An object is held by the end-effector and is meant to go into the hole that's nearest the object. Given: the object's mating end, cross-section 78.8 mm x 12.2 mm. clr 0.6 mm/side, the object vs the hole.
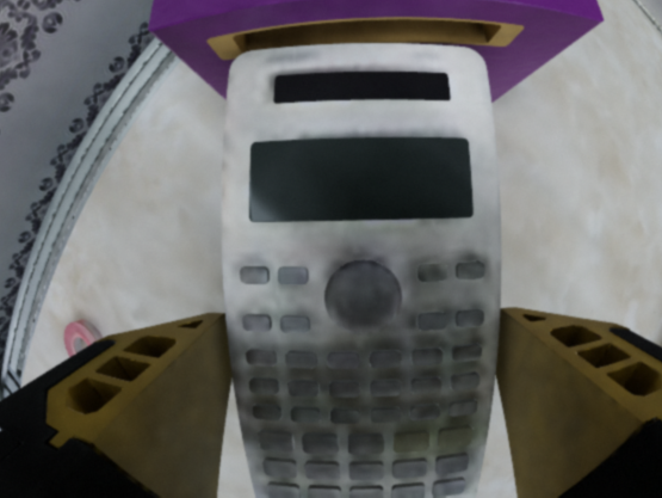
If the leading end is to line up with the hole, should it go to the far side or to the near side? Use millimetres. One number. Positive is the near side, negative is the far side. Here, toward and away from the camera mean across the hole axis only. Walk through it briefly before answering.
Leading end at (357, 51), hole at (370, 31)
Gap along the axis ≈ 2.9 mm
Pushed straight in, it lands at (356, 43)
Its miss has a component of 10.7 px to the far side
Scale that way ≈ 1.54 px/mm
Offset = 10.7 / 1.54 = 6.9 mm
Final answer: +6.9
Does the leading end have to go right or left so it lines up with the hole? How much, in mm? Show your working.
Leading end at (357, 51), hole at (370, 31)
Gap along the axis ≈ 2.9 mm
Pushed straight in, it lands at (356, 43)
Its miss has a component of 14.8 px left
Scale that way ≈ 3.29 px/mm
Offset = 14.8 / 3.29 = 4.5 mm
Final answer: 4.5 mm right
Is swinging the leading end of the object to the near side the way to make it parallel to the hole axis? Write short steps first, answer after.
If it were straight, the object would be seen about 63° from end-on
It's seen about 58° from end-on
Its back end leans 63 - 58 = 5° to the near side, so its leading end points to the far side
Final answer: yes
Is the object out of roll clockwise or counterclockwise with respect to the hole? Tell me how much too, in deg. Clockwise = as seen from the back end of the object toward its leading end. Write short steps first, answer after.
Across its leading end, its midline runs from (244, 59) to (470, 55)
Matched to the hole, that would run from (243, 58) to (469, 56)
So it's rolled about 1° counterclockwise
Final answer: 1 degree counterclockwise
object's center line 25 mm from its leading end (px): (359, 125)
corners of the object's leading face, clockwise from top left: (238, 50), (476, 46), (465, 64), (249, 68)
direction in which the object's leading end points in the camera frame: [-0.02, -1.00, 0.08]
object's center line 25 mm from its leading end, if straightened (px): (364, 127)
